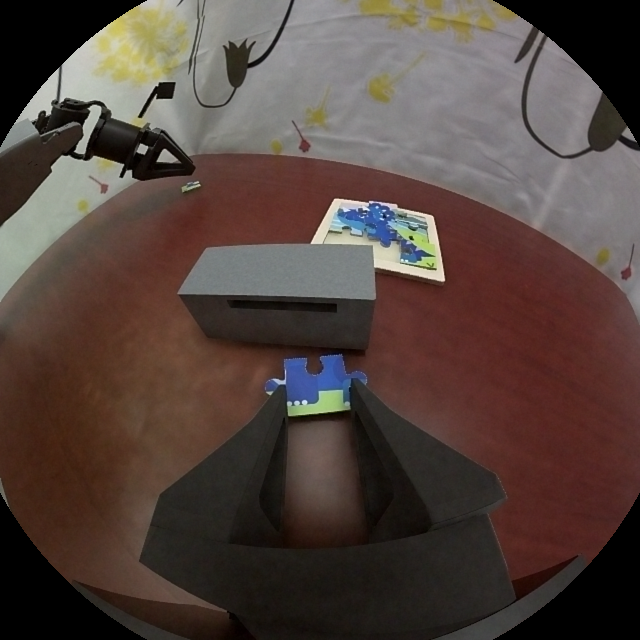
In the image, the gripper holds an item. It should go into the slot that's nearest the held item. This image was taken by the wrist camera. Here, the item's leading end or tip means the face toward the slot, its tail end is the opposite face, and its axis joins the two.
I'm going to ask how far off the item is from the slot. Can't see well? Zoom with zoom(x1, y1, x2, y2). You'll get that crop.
zoom(190, 200, 460, 470)
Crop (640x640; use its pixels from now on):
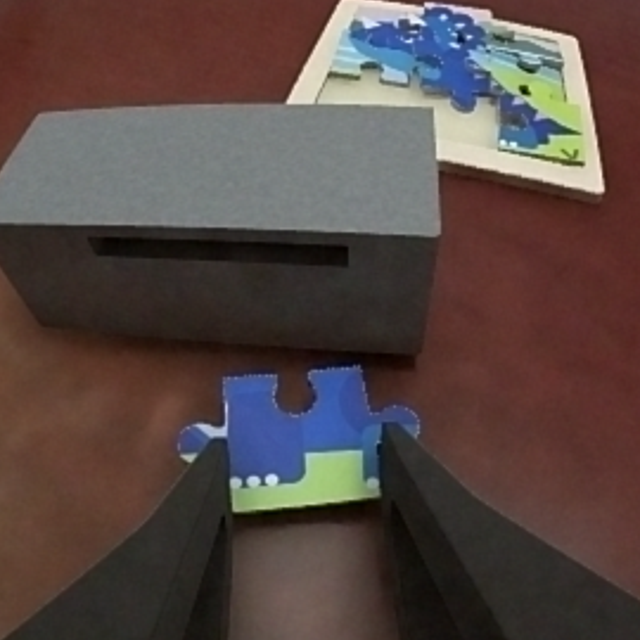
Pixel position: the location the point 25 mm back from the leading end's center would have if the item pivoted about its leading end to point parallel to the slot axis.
(275, 485)
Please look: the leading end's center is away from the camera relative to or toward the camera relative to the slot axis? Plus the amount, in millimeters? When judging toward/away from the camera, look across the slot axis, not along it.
Away, 21.7 mm
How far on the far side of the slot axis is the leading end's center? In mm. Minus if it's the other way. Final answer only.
21.7
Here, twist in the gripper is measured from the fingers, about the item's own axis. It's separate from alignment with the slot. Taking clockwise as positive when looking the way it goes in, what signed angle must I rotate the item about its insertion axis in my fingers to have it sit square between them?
-2°
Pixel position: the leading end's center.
(292, 375)
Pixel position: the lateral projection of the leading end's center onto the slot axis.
(198, 297)
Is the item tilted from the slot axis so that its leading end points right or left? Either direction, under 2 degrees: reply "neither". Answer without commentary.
Left
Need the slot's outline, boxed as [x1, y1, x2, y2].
[86, 236, 348, 267]
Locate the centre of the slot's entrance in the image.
(211, 250)
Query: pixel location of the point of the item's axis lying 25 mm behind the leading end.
(306, 486)
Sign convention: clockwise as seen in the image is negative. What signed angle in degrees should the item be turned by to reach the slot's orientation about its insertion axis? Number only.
7
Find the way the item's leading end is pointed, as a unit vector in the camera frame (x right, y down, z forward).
[-0.13, -0.79, 0.60]
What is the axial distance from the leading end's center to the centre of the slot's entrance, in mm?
11.3 mm
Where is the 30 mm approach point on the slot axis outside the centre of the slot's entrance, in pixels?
(174, 387)
